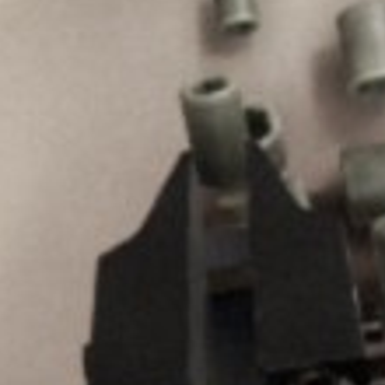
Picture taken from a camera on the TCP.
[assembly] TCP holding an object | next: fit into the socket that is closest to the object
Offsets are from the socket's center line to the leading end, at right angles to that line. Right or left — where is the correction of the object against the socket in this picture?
Left

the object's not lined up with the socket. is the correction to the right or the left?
to the left

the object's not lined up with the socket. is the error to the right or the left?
to the right

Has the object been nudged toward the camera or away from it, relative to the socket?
Away from it

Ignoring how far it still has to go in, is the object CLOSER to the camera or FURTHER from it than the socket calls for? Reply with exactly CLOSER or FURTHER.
FURTHER

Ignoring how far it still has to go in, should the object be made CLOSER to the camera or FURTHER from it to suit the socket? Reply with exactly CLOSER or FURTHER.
CLOSER
